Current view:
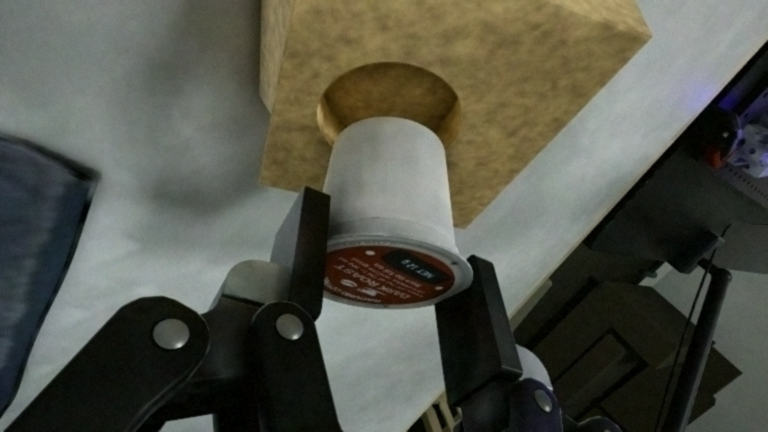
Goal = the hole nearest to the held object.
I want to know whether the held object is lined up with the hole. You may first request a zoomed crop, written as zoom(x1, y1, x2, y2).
zoom(260, 0, 660, 400)
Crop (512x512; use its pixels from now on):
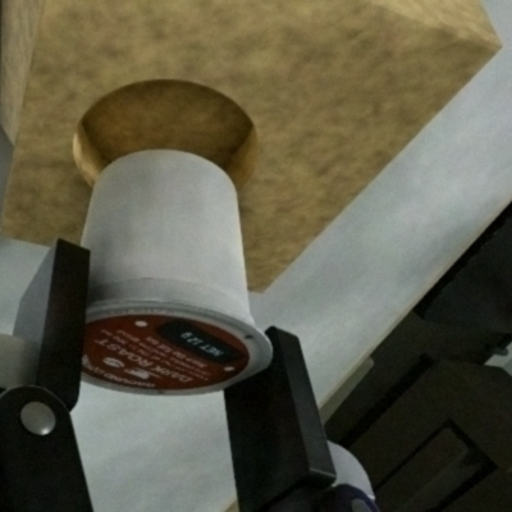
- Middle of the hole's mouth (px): (165, 156)
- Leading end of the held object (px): (164, 197)
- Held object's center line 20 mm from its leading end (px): (161, 262)
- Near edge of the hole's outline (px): (168, 79)
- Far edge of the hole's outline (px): (164, 215)
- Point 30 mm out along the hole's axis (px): (163, 257)
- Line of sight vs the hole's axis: 45°
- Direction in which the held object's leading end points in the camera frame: [0.05, -0.85, 0.52]
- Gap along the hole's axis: 1.6 mm
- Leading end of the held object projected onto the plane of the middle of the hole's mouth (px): (165, 192)
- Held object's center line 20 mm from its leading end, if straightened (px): (163, 260)
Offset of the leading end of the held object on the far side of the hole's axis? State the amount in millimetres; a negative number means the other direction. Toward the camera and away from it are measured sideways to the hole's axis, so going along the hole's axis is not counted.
13.1
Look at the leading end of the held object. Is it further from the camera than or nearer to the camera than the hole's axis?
Further
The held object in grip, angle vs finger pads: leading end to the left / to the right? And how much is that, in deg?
4° left
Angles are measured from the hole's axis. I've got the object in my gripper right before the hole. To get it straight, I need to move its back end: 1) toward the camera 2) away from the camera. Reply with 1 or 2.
1
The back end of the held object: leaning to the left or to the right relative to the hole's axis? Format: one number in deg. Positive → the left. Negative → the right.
1
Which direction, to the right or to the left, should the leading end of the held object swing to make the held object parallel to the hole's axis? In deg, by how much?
1° left
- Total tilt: 3°
